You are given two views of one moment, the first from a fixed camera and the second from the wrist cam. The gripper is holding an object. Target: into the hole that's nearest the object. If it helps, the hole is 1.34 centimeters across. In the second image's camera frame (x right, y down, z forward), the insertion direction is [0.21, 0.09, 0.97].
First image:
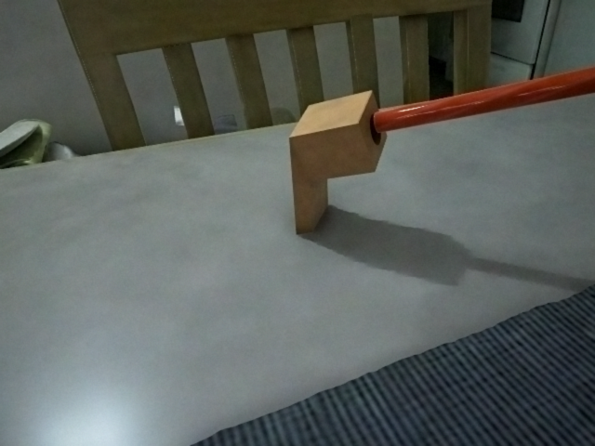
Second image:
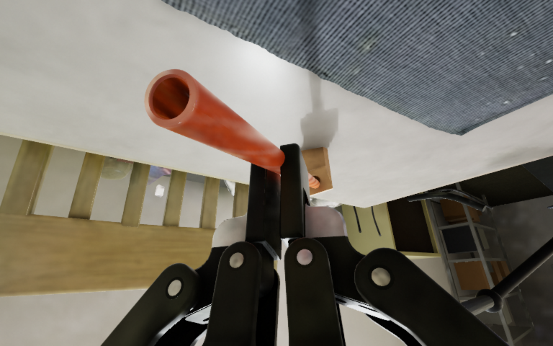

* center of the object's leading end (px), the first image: (376, 122)
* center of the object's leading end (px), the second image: (315, 184)
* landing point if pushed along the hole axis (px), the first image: (372, 123)
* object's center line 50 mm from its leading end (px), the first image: (507, 97)
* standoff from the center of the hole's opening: 1.8 mm
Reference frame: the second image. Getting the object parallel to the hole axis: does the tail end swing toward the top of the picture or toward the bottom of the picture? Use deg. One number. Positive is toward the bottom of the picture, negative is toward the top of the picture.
1
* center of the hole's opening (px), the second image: (313, 181)
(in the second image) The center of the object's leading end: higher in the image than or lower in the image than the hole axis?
lower
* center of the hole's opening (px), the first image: (375, 129)
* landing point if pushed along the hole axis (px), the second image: (315, 184)
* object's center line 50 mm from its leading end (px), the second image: (309, 180)
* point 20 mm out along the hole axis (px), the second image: (311, 179)
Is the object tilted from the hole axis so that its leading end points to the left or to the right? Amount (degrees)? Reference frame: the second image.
right, 1°
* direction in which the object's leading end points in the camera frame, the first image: [-0.88, 0.08, 0.47]
